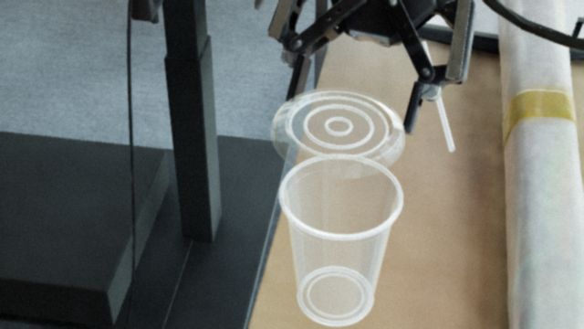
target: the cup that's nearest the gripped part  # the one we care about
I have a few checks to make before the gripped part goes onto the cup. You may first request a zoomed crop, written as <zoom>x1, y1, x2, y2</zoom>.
<zoom>190, 70, 430, 310</zoom>
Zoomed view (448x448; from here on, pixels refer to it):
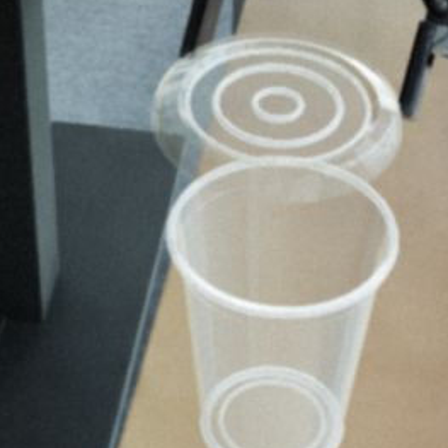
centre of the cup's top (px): (282, 229)
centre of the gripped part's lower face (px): (276, 121)
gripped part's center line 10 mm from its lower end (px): (278, 100)
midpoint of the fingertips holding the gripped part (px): (288, 120)
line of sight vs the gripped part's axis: 52°
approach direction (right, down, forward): [0.00, 0.76, 0.65]
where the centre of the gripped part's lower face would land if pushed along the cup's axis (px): (272, 211)
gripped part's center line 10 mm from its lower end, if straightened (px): (277, 100)

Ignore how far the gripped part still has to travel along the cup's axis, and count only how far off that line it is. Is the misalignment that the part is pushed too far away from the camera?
Yes

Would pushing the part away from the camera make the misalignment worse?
Yes

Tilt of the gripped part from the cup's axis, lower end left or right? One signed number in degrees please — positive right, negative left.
-1

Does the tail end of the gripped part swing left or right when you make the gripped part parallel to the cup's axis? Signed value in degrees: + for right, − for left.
-1
